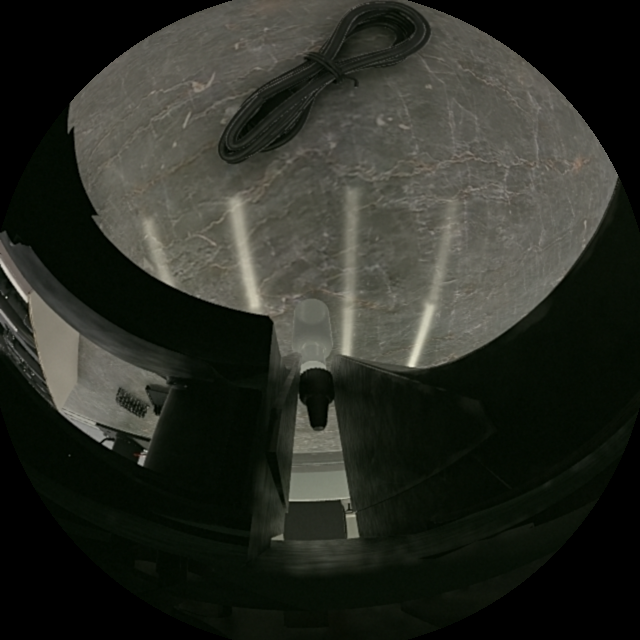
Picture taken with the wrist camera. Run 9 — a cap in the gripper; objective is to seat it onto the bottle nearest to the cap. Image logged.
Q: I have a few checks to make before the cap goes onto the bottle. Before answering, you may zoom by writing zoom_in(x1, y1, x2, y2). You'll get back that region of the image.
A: zoom_in(260, 340, 370, 450)
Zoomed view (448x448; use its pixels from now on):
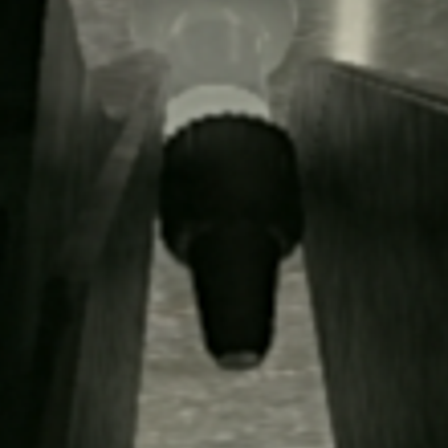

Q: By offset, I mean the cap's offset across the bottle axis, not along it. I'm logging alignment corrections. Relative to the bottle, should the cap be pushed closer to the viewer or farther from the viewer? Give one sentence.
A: It should be pushed closer to the viewer.

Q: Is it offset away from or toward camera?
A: Away
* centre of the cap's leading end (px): [228, 154]
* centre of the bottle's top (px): [215, 120]
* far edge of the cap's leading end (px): [229, 193]
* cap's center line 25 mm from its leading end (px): [239, 358]
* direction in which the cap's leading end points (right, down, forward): [-0.05, -0.62, 0.78]
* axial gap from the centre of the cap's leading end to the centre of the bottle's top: 1.3 mm
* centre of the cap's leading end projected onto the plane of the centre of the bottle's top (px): [227, 144]
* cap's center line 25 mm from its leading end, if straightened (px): [236, 358]
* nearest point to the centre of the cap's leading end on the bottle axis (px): [215, 129]
